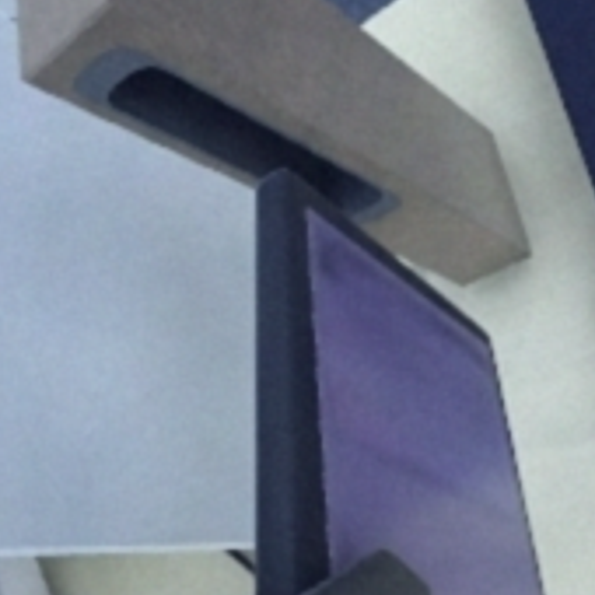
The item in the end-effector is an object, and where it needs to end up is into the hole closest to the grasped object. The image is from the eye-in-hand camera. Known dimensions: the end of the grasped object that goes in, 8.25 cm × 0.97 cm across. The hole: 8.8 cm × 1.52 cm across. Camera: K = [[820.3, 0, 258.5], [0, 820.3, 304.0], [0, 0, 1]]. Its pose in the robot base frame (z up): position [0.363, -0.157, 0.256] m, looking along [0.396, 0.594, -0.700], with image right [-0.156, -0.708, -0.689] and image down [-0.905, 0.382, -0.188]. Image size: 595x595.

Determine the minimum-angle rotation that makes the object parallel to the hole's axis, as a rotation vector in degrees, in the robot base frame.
[0, -16, -3]
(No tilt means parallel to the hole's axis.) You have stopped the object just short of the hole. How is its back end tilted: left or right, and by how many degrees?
Left, 6°
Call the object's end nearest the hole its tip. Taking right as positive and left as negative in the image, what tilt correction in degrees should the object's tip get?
-6°
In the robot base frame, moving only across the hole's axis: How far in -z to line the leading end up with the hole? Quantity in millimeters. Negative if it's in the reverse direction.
-19
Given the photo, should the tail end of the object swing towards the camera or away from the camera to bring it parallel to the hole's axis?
Away
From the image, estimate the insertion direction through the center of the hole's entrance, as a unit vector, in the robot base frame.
[1.00, 0.00, 0.00]
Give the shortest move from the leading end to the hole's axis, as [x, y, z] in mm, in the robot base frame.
[0.0, 13.5, 19.3]
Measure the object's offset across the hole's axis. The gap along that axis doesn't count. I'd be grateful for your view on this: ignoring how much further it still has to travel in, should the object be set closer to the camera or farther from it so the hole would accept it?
closer
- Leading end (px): (384, 262)
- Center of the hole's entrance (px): (264, 154)
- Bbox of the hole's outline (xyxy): [115, 67, 380, 216]
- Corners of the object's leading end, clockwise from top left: (254, 179), (283, 159), (488, 329), (461, 341)
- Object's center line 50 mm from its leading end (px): (409, 459)
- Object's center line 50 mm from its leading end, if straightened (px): (436, 476)
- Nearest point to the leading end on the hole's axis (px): (286, 268)
